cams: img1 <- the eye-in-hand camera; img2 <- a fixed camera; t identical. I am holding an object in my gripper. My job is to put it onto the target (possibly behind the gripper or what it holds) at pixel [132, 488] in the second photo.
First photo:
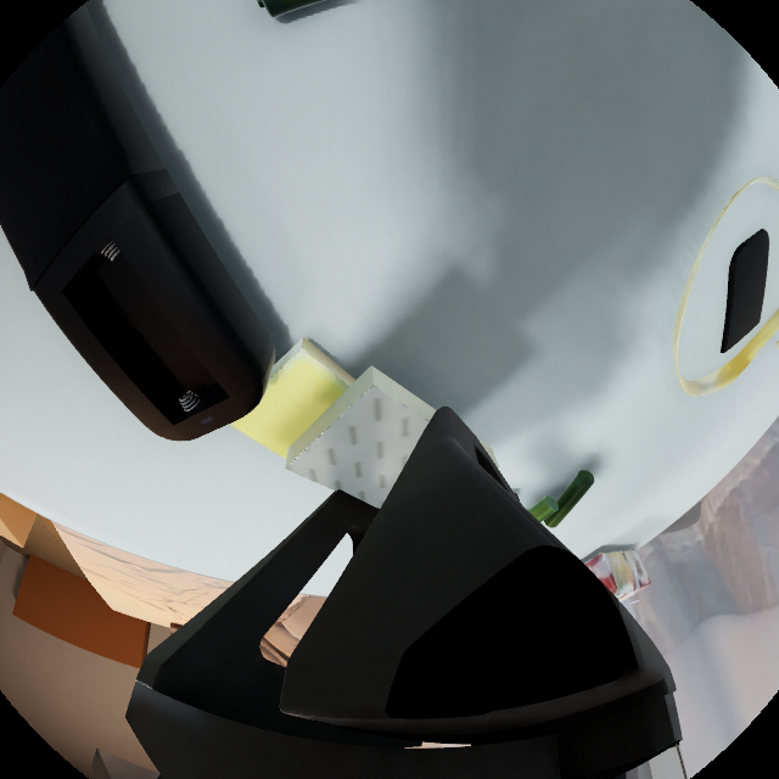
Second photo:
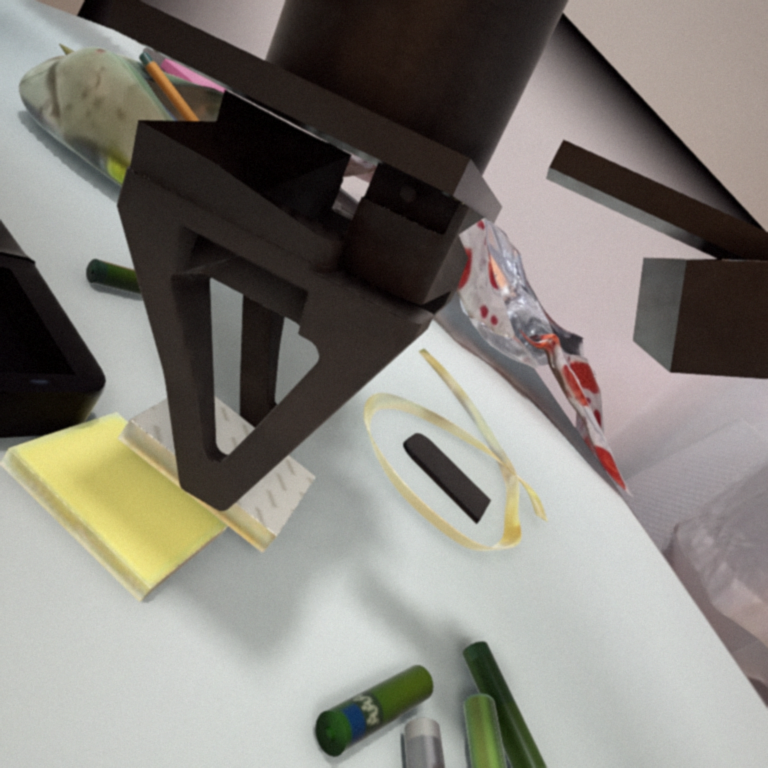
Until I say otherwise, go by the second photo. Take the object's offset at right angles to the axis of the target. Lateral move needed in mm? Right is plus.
-16 mm
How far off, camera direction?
14 mm too far from the camera.
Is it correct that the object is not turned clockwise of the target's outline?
Yes
